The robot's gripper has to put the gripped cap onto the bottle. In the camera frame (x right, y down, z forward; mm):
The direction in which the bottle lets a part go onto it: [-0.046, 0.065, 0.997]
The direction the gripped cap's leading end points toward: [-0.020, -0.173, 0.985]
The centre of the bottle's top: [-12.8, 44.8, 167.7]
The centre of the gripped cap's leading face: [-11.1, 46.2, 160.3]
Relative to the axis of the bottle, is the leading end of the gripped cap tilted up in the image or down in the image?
Up
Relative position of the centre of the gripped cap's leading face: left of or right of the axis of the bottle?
Right
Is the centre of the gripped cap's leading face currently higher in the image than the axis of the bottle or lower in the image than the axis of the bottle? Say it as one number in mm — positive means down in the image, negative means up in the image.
2
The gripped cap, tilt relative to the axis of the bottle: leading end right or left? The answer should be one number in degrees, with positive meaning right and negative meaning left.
1
